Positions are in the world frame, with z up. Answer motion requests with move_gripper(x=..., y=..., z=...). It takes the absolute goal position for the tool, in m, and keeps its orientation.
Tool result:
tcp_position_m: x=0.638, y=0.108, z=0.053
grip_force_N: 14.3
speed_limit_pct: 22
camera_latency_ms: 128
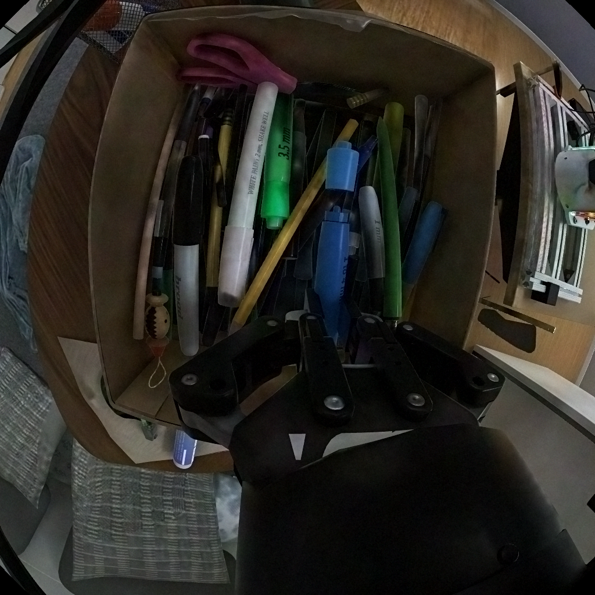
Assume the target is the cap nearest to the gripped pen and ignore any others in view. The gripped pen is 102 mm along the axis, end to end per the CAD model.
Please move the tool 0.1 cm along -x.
move_gripper(x=0.637, y=0.108, z=0.053)
